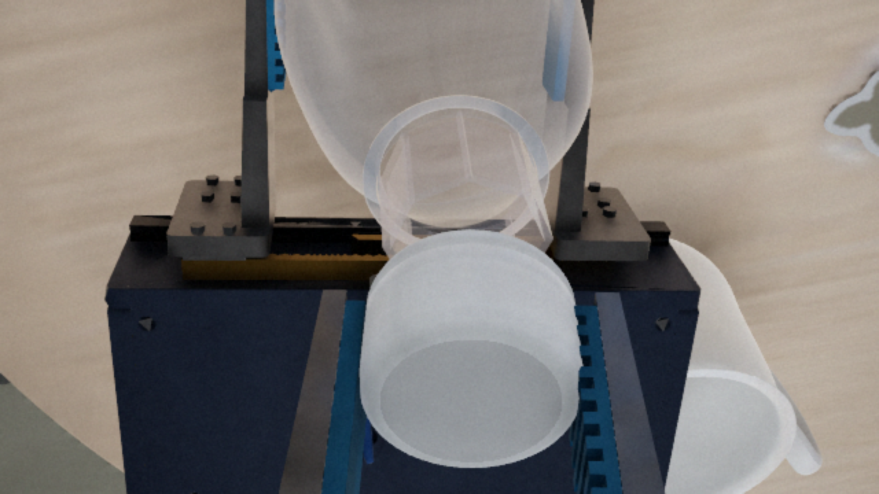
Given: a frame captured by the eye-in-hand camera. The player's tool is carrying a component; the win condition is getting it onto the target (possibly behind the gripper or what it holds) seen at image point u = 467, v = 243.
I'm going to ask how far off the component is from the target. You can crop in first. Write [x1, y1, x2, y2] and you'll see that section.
[270, 104, 660, 494]
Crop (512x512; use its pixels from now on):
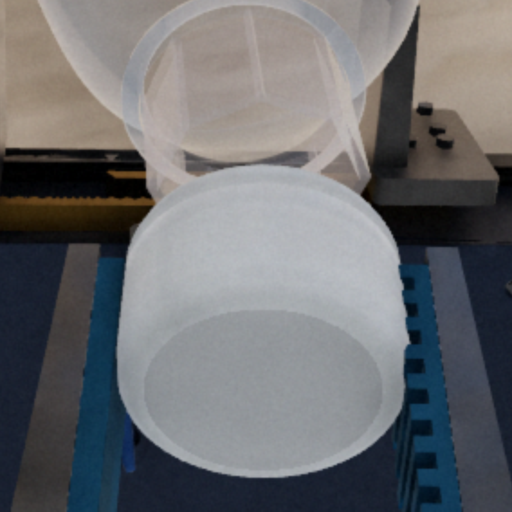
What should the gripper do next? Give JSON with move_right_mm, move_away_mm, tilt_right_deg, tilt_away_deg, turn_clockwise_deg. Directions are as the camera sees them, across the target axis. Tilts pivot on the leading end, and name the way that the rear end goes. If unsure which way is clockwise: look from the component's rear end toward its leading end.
{"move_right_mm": 0.9, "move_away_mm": -5.8, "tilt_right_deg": 5, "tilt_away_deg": 2, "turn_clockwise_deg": 0}
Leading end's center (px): (262, 259)
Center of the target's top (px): (259, 183)
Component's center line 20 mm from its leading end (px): (262, 382)
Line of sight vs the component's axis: 43 deg
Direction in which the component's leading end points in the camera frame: [0.02, -0.63, 0.77]
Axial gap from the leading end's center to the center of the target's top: 0.74 cm
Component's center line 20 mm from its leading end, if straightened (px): (280, 383)
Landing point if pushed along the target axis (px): (256, 218)
